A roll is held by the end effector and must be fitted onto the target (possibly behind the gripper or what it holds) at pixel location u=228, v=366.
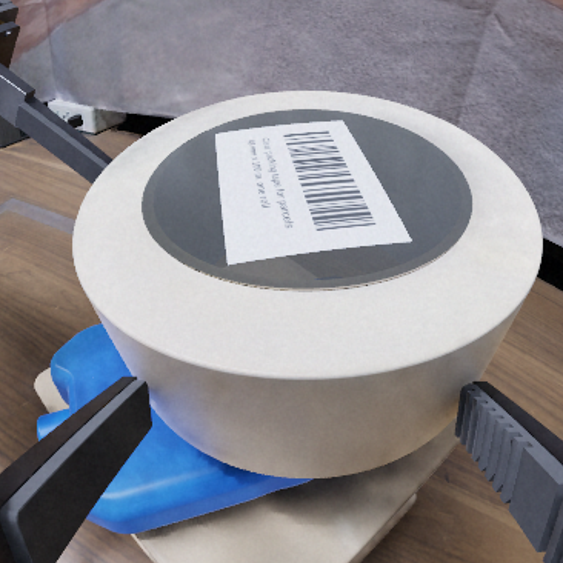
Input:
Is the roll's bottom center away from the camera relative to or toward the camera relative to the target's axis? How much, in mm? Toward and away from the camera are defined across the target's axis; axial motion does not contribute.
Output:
away, 7 mm
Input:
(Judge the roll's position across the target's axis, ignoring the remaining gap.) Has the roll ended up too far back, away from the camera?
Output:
Yes
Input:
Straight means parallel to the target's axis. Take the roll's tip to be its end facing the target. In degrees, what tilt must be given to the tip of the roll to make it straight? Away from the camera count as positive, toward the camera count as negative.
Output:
-6°
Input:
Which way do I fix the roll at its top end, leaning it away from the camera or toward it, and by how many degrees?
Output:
Away from the camera, 6°
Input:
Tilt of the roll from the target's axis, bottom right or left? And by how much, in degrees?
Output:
right, 7 deg
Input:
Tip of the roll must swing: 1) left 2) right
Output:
1
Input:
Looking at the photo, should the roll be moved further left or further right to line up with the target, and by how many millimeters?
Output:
Further left, 25 mm
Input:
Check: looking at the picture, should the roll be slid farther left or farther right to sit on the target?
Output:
Farther left
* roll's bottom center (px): (307, 301)
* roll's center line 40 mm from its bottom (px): (307, 199)
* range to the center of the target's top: 16.0 cm
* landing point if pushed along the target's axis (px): (298, 356)
